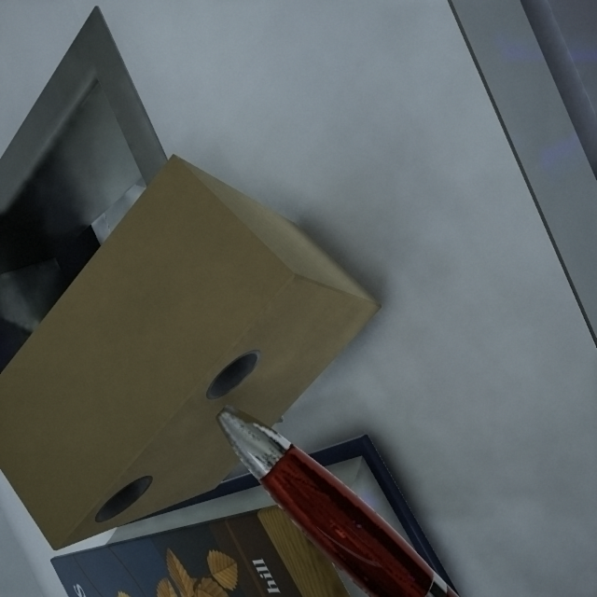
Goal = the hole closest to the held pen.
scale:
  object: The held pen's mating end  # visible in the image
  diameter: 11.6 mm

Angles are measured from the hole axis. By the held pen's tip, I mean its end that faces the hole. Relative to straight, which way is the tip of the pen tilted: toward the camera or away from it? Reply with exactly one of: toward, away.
toward

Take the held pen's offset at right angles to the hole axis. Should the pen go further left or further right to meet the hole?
right

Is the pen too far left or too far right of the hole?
left

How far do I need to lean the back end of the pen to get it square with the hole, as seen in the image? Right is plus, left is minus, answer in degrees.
-6°

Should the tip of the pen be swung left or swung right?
It should be swung right.

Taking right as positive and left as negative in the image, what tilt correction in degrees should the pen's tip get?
6°
